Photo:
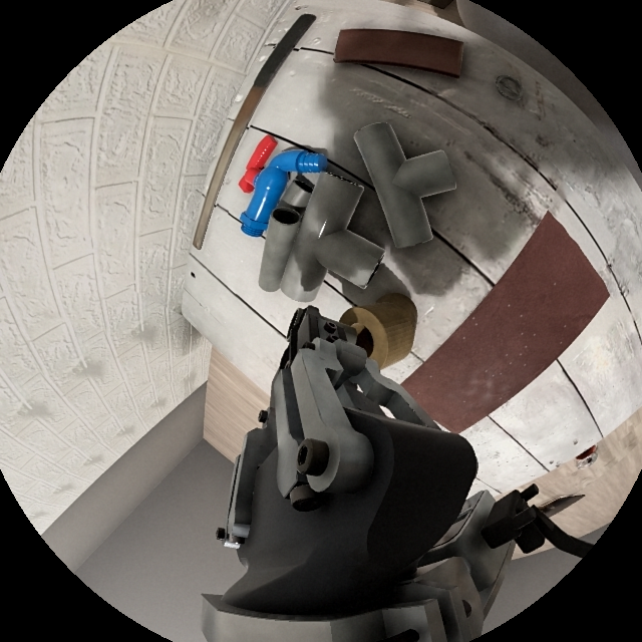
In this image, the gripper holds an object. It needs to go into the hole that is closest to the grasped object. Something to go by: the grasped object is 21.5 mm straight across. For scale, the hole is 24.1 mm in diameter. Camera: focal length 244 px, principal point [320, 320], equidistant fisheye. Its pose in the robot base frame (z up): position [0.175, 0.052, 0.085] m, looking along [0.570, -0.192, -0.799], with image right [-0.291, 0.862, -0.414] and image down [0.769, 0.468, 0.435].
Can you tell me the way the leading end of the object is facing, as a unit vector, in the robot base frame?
[0.12, 0.90, -0.42]
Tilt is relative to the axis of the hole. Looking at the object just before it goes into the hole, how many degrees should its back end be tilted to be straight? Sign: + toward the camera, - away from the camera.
+17°
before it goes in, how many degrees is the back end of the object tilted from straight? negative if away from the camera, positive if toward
-17°
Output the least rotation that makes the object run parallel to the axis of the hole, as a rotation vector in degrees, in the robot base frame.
[-35, 6, 4]
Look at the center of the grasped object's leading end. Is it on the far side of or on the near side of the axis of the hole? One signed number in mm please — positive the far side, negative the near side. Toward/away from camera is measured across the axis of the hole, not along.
2.6
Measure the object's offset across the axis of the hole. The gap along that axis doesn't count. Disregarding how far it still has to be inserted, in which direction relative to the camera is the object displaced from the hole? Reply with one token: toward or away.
away
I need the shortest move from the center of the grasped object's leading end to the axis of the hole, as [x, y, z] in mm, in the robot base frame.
[-1.7, 1.8, 1.0]
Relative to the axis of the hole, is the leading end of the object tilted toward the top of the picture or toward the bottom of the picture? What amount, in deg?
Down, 33°
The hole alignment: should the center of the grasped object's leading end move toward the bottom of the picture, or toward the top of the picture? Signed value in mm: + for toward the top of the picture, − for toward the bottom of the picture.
-0.7
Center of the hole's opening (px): [359, 341]
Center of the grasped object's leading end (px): [349, 343]
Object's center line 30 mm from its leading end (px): [304, 328]
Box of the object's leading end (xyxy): [341, 327, 357, 360]
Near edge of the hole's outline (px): [372, 337]
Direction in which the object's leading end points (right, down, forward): [0.92, 0.33, 0.23]
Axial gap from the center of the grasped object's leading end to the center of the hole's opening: 6.8 mm
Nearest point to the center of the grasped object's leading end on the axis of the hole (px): [352, 344]
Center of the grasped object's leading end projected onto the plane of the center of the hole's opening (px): [356, 341]
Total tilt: 36°
